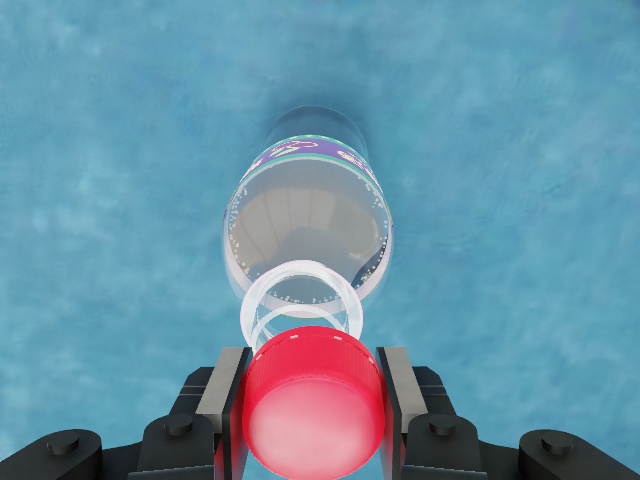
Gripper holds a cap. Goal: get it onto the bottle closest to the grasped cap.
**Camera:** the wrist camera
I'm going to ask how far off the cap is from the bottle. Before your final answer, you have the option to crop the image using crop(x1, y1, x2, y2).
crop(190, 210, 450, 470)
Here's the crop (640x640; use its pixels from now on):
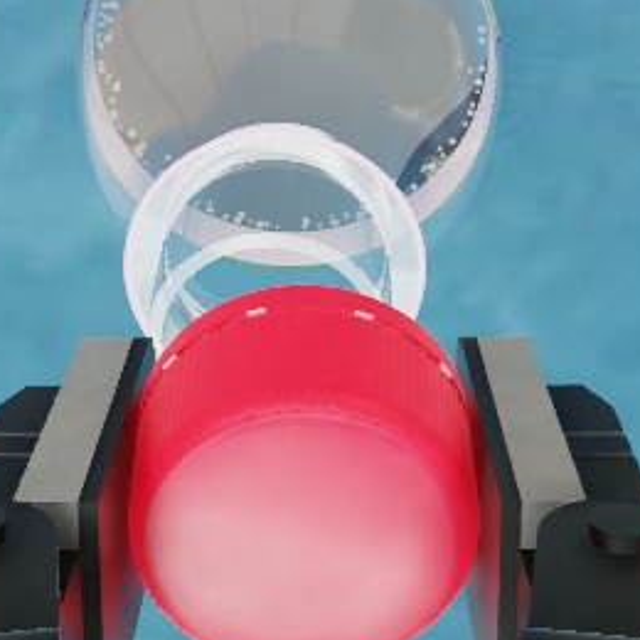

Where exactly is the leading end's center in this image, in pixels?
[303, 425]

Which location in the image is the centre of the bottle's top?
[269, 345]

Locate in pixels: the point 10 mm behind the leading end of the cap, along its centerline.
[304, 493]

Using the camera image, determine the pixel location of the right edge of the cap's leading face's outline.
[466, 431]

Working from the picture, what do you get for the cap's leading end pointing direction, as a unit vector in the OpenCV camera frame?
[-0.01, -0.40, 0.92]

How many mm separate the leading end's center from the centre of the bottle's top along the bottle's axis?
11 mm

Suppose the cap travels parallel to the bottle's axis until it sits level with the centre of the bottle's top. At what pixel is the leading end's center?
[305, 364]

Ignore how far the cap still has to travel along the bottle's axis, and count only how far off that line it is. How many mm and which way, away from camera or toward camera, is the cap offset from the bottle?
2 mm away from the camera.

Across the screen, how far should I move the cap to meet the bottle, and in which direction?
4 mm to the left

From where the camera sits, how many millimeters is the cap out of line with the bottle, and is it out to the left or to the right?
4 mm, to the right

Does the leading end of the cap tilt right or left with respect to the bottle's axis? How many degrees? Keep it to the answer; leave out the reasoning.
1° left

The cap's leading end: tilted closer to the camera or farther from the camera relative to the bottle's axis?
Closer

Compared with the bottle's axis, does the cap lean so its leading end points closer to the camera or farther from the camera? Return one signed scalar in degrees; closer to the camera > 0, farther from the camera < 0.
+4

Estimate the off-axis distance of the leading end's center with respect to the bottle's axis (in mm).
4
